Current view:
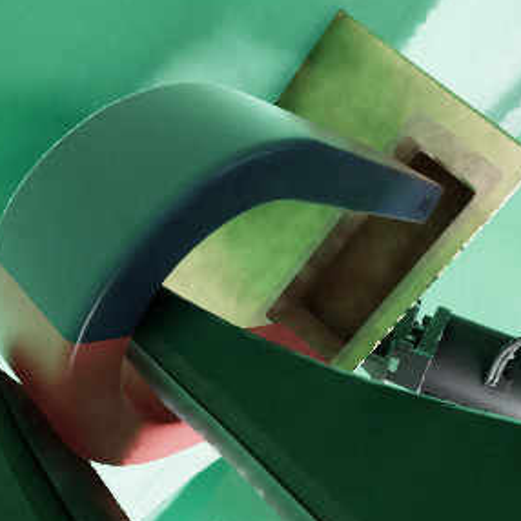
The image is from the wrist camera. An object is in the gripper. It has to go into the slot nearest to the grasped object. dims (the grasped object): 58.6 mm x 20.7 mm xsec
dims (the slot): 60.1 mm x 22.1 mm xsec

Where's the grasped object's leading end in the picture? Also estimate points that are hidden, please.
x=347, y=277

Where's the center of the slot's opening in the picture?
x=363, y=257

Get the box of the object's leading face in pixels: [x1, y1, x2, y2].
[266, 147, 447, 397]

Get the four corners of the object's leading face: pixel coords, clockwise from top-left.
x=374, y=147, x=447, y=189, x=321, y=397, x=266, y=347

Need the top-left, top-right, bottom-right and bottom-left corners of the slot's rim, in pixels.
x=407, y=133, x=479, y=190, x=323, y=370, x=264, y=315

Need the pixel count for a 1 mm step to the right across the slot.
3.9

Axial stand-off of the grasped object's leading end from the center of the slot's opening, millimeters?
Unclear when looking along the axis: about 0 to 14 mm. A look from the side would settle it.

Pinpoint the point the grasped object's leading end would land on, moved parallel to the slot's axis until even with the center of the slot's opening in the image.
x=355, y=274

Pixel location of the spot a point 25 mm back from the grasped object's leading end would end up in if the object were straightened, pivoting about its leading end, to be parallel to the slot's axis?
x=316, y=288

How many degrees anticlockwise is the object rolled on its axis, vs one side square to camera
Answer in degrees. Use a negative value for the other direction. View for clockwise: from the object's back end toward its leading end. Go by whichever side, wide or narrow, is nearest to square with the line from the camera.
-36

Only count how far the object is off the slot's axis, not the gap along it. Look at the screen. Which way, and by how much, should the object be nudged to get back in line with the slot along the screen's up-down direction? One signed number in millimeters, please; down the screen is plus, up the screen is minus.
-4 mm

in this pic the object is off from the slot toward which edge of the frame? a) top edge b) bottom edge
b

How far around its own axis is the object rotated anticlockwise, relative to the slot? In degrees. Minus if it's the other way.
8

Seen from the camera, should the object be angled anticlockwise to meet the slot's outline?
No

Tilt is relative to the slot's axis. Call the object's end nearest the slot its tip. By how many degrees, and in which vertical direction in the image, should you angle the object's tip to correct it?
3° up

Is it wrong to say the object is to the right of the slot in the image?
Yes
